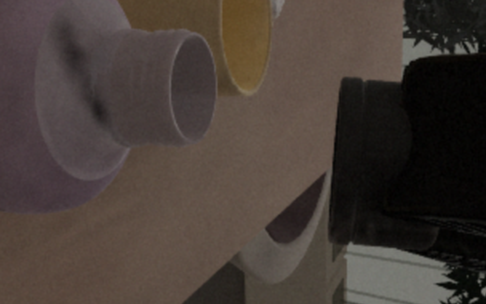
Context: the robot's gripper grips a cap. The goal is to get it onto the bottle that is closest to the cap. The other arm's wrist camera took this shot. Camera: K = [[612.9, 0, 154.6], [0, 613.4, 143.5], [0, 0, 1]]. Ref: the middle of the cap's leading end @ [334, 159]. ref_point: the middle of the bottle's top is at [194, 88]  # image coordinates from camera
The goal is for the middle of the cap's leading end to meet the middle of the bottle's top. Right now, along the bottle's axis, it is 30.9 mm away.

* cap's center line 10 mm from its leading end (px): [391, 164]
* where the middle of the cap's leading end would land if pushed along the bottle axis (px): [185, 150]
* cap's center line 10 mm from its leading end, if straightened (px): [391, 163]

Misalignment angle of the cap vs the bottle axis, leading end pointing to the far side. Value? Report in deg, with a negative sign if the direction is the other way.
-14

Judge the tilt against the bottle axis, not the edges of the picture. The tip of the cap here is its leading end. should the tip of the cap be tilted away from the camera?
yes

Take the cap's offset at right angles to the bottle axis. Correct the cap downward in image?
No

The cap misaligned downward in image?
Yes

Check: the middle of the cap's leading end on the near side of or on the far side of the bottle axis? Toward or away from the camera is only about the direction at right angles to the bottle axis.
near side

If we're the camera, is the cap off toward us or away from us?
toward us
